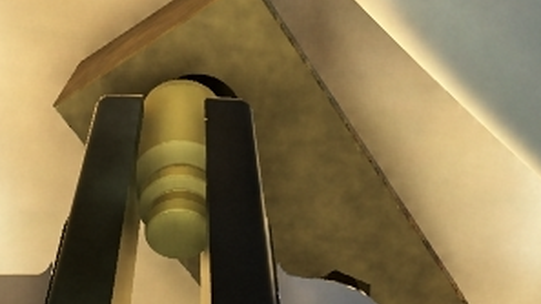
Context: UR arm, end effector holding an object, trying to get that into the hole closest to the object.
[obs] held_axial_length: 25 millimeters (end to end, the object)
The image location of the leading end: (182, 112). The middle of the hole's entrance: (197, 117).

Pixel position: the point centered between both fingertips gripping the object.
(175, 143)
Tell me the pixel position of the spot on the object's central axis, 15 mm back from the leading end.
(178, 176)
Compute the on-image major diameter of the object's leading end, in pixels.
83
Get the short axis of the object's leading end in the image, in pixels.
69
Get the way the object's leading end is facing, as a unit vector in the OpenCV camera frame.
[-0.01, -0.45, 0.89]
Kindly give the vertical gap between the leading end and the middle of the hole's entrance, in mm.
3.1
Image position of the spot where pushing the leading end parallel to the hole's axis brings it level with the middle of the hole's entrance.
(182, 104)
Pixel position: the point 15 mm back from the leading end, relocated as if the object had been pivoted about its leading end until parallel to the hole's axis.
(178, 159)
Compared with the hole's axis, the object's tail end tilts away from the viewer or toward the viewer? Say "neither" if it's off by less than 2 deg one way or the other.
away
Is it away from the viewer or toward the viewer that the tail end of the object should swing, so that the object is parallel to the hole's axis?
toward
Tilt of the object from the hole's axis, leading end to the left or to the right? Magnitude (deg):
1 deg left
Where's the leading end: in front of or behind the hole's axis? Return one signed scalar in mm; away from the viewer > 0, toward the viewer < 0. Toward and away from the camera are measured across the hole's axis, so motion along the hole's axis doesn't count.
-2.2
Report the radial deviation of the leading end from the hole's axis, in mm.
3.4
